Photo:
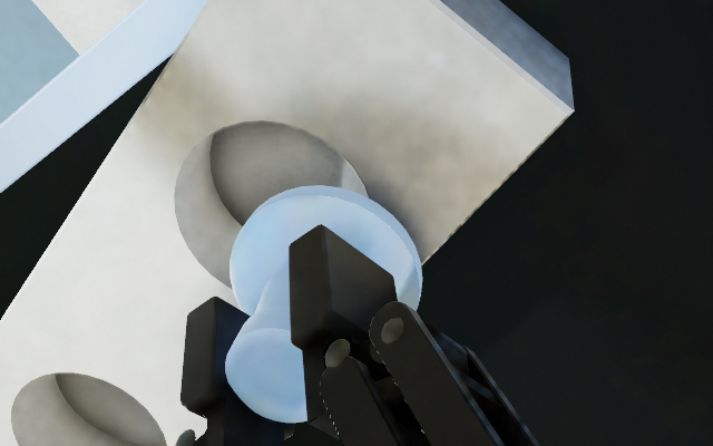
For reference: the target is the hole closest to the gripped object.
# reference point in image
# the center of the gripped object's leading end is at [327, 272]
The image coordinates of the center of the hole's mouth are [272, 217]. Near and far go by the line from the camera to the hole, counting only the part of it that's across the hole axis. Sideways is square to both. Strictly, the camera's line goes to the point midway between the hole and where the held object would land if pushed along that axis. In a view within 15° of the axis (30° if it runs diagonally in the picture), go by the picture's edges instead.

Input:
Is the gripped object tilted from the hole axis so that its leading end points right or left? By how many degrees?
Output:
Right, 1°

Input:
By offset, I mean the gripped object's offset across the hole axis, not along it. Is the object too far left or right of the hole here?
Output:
right

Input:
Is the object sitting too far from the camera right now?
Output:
Yes

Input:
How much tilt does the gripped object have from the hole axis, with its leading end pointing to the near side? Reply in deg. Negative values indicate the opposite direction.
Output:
-1
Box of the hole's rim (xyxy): [174, 120, 373, 303]
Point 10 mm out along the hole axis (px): [256, 244]
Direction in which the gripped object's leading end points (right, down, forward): [0.20, -0.44, 0.87]
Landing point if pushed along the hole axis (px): [328, 270]
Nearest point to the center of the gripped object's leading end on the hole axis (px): [270, 219]
